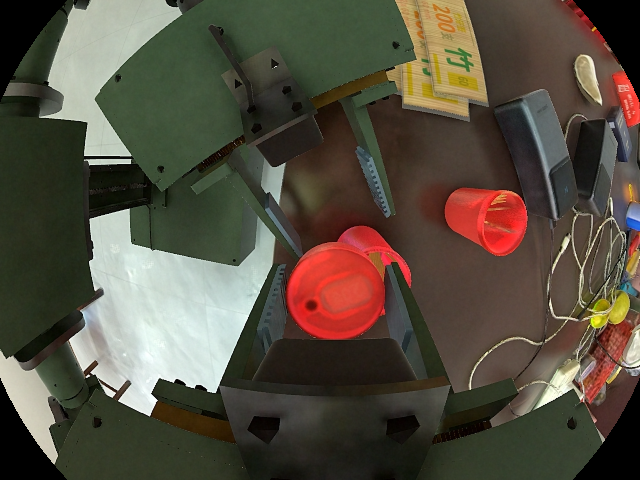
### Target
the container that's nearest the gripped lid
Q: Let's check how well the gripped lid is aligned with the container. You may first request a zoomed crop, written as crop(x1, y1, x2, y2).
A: crop(210, 120, 500, 410)
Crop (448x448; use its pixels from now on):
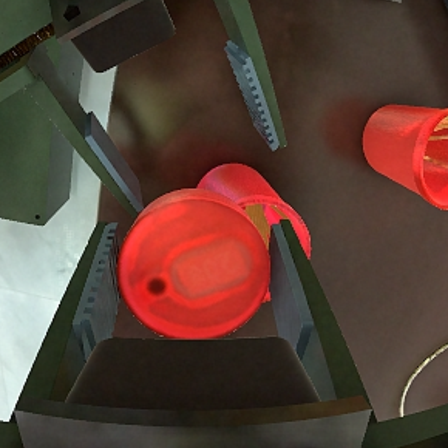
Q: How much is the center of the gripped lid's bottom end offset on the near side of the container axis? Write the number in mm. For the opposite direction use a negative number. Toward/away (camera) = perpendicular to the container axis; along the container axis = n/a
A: +11.4
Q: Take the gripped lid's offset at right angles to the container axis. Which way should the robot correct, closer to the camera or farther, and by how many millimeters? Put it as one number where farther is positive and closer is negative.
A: +11.4 mm
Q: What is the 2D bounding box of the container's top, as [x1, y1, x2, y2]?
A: [198, 200, 311, 304]
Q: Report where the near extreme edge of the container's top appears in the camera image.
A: (243, 201)
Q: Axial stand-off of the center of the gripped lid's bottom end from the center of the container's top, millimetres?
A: 8.5 mm
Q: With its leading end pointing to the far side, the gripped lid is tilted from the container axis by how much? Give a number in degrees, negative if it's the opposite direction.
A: +9
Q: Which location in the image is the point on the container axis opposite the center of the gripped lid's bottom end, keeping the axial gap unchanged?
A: (260, 265)
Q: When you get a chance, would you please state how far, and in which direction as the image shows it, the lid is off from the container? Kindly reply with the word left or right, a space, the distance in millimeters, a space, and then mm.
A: left 23.9 mm
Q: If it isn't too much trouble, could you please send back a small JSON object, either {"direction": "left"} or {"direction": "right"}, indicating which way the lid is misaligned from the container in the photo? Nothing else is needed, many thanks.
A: {"direction": "left"}
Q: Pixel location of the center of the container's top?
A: (256, 255)
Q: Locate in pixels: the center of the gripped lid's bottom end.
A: (193, 255)
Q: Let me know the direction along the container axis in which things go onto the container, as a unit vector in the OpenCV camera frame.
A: [0.03, -0.26, 0.97]
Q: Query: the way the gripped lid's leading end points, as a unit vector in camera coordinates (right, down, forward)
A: [0.06, -0.11, 0.99]
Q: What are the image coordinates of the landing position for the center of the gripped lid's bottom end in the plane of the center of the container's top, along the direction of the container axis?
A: (192, 246)
